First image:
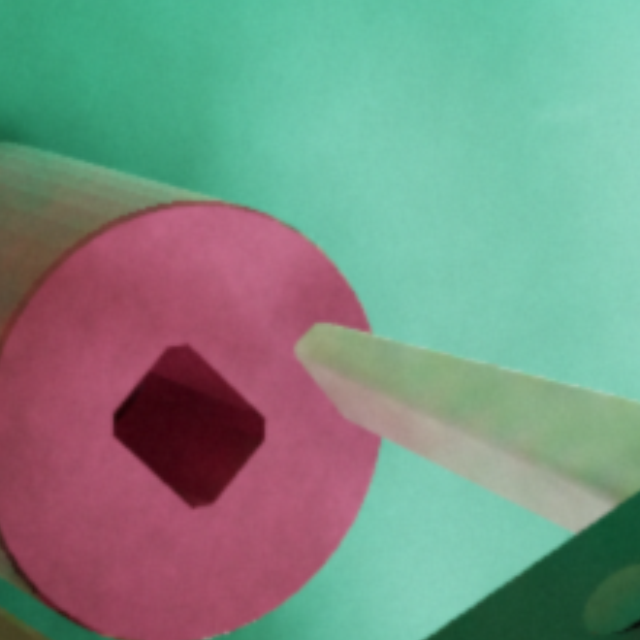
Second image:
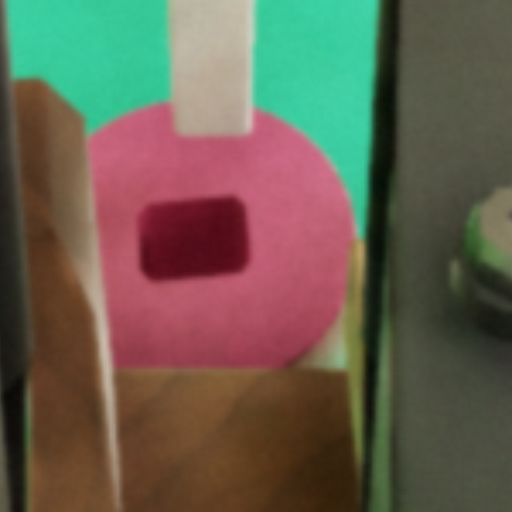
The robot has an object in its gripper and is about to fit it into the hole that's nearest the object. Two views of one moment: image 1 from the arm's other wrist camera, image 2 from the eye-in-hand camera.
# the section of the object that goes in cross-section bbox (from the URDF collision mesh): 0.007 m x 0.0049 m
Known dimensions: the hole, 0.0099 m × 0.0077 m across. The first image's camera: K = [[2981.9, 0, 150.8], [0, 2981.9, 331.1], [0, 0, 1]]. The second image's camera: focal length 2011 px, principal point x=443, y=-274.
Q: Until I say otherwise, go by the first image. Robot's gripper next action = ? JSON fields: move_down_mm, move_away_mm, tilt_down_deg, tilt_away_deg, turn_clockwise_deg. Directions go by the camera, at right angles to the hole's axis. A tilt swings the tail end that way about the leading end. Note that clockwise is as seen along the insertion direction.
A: {"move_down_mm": 6.9, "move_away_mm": -4.9, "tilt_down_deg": 0, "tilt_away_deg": 0, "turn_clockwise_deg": -6}
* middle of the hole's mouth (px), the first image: x=190, y=426
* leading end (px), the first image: x=331, y=368
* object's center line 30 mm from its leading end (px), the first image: x=592, y=464
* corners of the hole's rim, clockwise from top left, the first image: x=177, y=334, x=274, y=427, x=202, y=517, x=102, y=426
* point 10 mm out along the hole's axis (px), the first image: x=260, y=457
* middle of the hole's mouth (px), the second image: x=193, y=238
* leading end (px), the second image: x=212, y=124
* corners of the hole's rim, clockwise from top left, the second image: x=136, y=204, x=244, y=194, x=252, y=271, x=141, y=283
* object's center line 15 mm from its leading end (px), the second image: x=211, y=34
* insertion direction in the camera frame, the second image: [-0.08, 0.66, 0.75]
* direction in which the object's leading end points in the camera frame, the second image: [-0.08, 0.66, 0.75]
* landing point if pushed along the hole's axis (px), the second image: x=213, y=155
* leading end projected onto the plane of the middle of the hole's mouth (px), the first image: x=289, y=353
